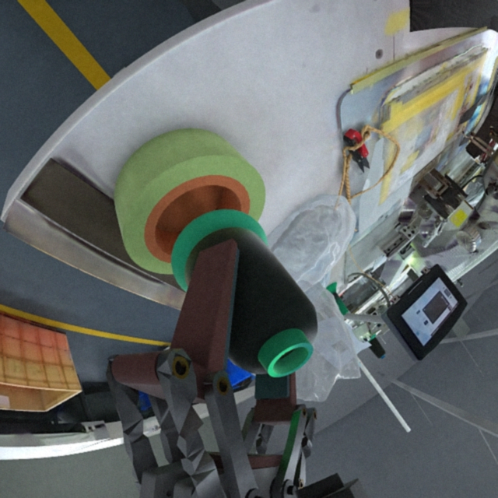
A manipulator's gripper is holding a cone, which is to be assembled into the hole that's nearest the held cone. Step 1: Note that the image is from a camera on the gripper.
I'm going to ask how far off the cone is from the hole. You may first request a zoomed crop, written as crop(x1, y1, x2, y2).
crop(60, 140, 350, 430)
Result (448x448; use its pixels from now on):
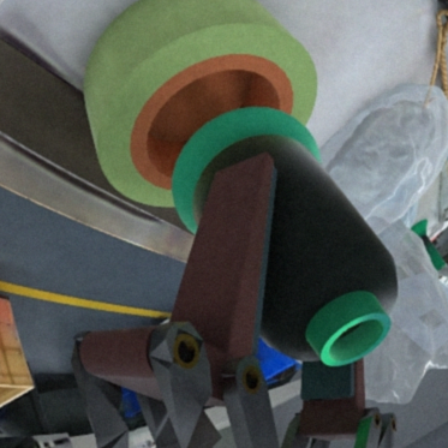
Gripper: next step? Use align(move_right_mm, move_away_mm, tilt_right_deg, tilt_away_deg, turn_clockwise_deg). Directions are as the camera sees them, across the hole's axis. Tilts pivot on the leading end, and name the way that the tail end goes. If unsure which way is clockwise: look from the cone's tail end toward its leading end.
align(-1.2, -4.1, 0, 24, 0)
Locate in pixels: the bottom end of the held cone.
(248, 181)
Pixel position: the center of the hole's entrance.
(216, 130)
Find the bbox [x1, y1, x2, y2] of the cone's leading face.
[172, 107, 318, 243]
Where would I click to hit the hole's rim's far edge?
(237, 166)
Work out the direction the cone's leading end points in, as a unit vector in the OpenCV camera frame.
[-0.38, -0.46, 0.80]
